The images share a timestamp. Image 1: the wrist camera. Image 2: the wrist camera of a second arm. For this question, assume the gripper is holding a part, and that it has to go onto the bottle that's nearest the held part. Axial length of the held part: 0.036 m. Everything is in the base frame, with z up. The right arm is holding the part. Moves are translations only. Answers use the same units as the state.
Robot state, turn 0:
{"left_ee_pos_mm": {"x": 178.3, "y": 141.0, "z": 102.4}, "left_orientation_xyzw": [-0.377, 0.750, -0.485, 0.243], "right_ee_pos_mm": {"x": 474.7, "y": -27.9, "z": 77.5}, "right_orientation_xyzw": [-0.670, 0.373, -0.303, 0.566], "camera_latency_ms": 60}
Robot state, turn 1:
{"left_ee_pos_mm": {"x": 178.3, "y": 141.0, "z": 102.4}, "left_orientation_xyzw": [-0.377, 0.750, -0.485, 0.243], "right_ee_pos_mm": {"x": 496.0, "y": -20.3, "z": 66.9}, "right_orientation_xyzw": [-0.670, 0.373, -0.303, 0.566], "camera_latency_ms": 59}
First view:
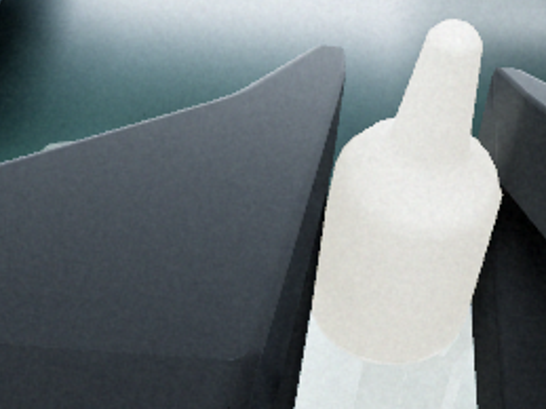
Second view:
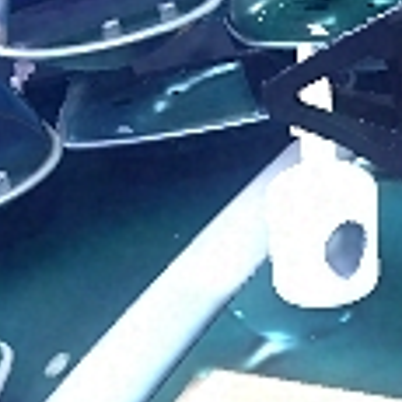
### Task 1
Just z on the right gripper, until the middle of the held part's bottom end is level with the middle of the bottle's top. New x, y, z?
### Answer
{"x": 496.0, "y": -20.3, "z": 63.7}
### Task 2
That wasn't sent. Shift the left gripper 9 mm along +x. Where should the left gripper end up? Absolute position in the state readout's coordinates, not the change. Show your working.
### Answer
Now at {"x": 178.3, "y": 141.0, "z": 102.4}
Move by {"x": 9.0, "y": 0.0, "z": 0.0}
x: 178.3 + 9.0 = 187.3
y: 141.0 + 0.0 = 141.0
z: 102.4 + 0.0 = 102.4
Final answer: {"x": 187.3, "y": 141.0, "z": 102.4}
